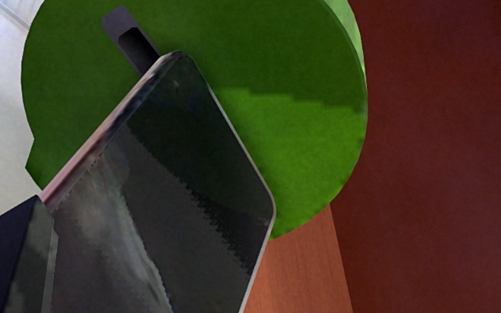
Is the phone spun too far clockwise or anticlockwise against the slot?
clockwise

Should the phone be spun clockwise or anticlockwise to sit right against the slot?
anticlockwise

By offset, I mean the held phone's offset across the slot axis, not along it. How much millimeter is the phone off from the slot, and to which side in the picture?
16.7 mm to the right

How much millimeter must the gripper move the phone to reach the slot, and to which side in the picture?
16.7 mm to the left

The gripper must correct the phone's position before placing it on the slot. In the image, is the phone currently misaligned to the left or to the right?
To the right

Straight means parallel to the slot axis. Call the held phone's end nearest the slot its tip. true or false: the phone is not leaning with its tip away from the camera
true

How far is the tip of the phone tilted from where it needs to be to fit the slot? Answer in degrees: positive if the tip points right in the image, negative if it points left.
+7°

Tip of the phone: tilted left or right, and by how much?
Right by 7°

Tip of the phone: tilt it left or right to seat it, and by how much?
Left by 7°
